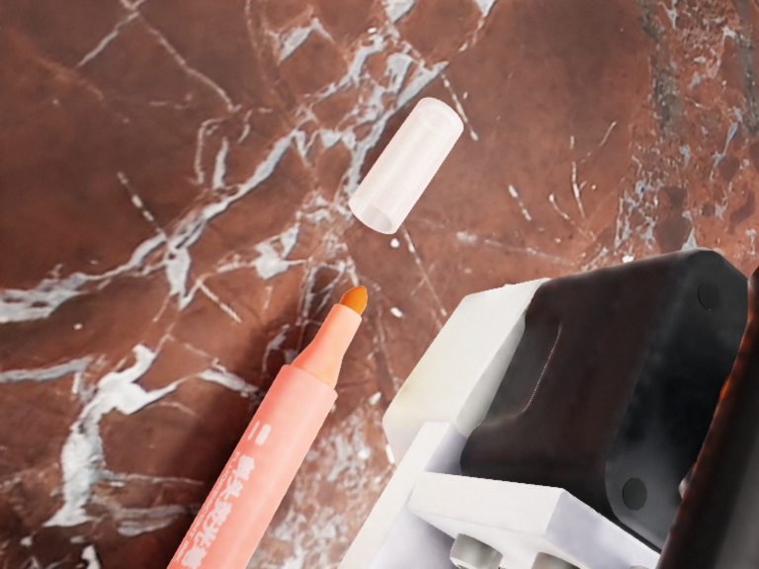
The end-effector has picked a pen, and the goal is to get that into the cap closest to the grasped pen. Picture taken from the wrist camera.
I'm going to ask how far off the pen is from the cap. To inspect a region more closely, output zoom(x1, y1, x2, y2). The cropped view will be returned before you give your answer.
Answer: zoom(260, 160, 500, 400)
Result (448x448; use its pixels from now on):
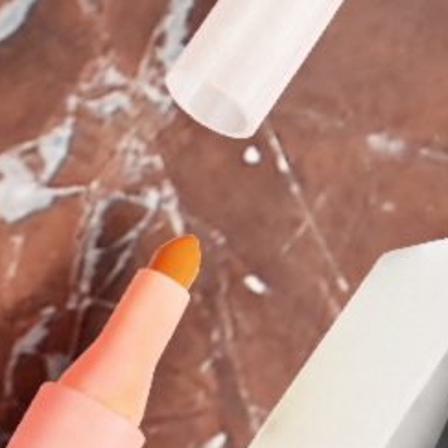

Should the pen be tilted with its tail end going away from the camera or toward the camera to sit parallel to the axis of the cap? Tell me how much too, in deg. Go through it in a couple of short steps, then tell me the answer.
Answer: Leading end at [189, 239]
30 mm back along its center line: [79, 437]
If it were straight, that would be at [65, 427]
The difference has a component of 1.0 px away from the camera
At about 1.61 px/mm, that's 1.0 / 1.61 = 0.6 mm
Its tail end leans asin(0.6 / 30) = 1° that way, so its leading end points toward the camera
=> toward, 1 deg

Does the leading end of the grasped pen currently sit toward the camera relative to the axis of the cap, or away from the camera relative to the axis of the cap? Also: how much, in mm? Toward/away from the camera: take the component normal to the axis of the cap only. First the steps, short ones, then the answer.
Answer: Leading end at [189, 239], cap at [209, 105]
Gap along the axis ≈ 18.8 mm
Pushed straight in, it lands at [261, 130]
Its miss has a component of 7.5 px toward the camera
Scale that way ≈ 2.99 px/mm
Offset = 7.5 / 2.99 = 2.5 mm
=> toward, 2.5 mm

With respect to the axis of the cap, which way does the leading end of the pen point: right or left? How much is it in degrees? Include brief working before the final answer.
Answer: Leading end at [189, 239]
30 mm back along its center line: [79, 437]
If it were straight, that would be at [65, 427]
The difference has a component of 17.5 px right
At about 7.97 px/mm, that's 17.5 / 7.97 = 2.2 mm
Its tail end leans asin(2.2 / 30) = 4° that way, so its leading end points left
=> left, 4 deg
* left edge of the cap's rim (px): [175, 81]
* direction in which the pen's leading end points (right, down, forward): [0.45, -0.83, 0.33]
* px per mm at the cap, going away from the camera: 3.0
